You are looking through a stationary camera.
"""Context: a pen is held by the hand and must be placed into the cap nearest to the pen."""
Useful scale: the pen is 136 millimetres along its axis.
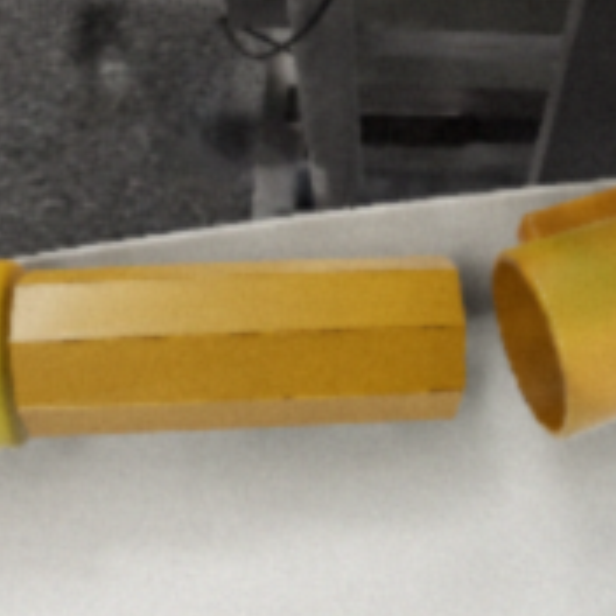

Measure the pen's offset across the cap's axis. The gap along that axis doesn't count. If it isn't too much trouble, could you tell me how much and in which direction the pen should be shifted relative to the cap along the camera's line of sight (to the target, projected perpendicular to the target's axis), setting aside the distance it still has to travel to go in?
4.1 mm toward the camera

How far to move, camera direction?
4.1 mm toward the camera.

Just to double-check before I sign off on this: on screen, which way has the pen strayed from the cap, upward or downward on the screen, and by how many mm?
Upward, 2.9 mm

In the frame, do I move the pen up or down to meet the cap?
down

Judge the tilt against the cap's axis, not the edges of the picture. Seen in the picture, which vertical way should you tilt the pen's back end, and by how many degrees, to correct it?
Down, 16°

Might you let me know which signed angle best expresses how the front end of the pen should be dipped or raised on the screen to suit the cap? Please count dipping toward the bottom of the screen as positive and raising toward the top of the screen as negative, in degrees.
-16°

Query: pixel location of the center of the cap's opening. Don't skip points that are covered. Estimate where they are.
(528, 347)

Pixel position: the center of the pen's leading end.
(449, 336)

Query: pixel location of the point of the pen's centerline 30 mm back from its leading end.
(93, 350)

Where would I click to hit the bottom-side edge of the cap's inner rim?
(556, 433)

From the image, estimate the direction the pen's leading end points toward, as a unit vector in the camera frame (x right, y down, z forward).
[0.98, -0.04, 0.21]

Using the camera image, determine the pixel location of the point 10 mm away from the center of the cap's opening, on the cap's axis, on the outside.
(413, 385)

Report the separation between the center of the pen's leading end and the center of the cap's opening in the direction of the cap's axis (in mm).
5.1 mm

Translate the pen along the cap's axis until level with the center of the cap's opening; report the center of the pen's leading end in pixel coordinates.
(505, 318)

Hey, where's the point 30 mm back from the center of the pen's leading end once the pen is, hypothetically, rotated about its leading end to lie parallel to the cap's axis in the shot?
(110, 448)

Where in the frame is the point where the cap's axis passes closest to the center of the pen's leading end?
(469, 366)

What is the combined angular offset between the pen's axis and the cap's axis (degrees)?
16°
